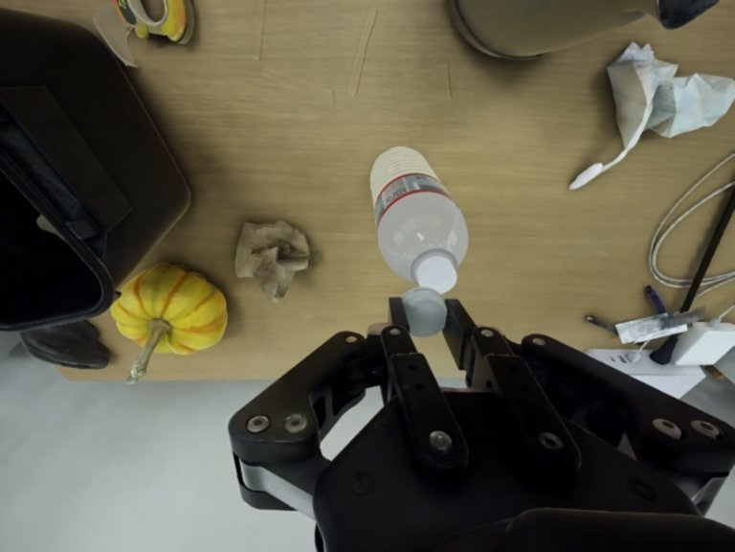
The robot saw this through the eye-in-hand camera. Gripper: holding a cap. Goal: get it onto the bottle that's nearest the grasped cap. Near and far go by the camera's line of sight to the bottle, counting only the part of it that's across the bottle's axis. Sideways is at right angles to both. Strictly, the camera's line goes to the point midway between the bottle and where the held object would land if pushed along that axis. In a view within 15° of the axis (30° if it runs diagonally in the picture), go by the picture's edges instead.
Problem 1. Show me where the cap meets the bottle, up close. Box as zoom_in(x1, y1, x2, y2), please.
zoom_in(360, 220, 500, 360)
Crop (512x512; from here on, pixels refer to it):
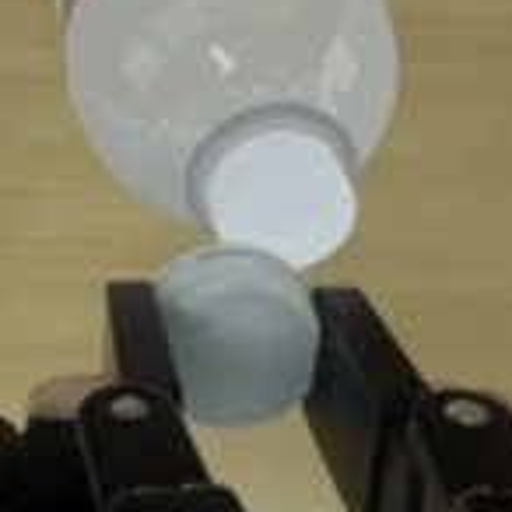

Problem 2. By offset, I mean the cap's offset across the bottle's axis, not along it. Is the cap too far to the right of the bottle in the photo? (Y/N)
N

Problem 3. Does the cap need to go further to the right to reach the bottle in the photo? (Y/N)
Y

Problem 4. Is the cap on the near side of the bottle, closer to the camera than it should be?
No

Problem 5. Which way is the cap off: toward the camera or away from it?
Away from the camera, 8.8 mm.

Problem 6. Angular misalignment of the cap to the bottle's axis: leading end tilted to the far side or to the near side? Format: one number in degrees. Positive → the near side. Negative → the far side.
-11

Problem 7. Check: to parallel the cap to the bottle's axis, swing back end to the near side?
No

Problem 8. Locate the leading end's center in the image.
(224, 320)

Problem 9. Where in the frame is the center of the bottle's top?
(286, 220)

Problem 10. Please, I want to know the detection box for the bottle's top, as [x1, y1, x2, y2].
[217, 163, 356, 273]

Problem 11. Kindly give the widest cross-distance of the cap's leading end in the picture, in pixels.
178 px

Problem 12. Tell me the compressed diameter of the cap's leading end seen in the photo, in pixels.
149 px

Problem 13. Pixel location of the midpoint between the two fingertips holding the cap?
(228, 340)

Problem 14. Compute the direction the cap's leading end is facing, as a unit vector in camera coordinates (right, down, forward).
[0.02, -0.43, 0.90]

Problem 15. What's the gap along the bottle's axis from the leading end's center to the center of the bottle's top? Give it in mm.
8.8 mm

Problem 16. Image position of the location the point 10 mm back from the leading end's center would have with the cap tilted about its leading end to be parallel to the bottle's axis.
(236, 364)

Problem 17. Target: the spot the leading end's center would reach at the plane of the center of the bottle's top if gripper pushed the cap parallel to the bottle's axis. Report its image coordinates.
(214, 284)
